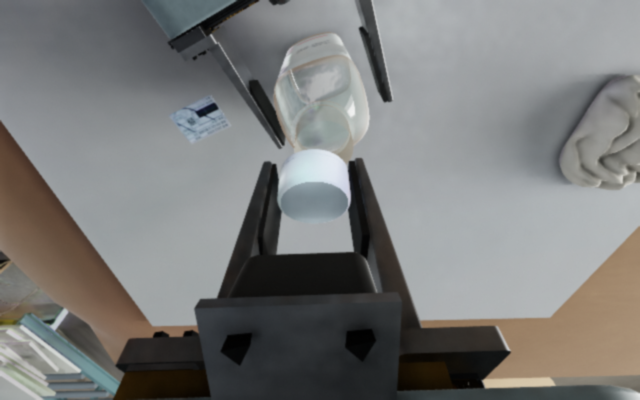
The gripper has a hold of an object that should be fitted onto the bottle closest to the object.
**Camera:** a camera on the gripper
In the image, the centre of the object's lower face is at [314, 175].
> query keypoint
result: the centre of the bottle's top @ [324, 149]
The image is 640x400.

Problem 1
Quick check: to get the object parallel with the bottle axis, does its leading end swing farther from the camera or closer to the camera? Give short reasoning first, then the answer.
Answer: If it were straight, the object would be seen about 33° from end-on
It's seen about 46° from end-on
Its back end leans 46 - 33 = 13° farther from the camera, so its leading end points closer to the camera
=> farther

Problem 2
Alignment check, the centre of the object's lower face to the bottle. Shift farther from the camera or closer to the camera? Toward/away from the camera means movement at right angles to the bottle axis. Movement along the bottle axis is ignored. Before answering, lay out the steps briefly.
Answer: Leading end at [314, 175], bottle at [324, 149]
Gap along the axis ≈ 9.4 mm
Pushed straight on, it lands at [314, 166]
Its miss has a component of 16.9 px farther from the camera
Scale that way ≈ 1.55 px/mm
Offset = 16.9 / 1.55 = 10.9 mm
=> closer
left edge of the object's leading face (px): [280, 176]
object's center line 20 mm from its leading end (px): [314, 203]
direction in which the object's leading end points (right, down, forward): [-0.02, -0.78, 0.63]
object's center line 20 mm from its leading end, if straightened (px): [314, 197]
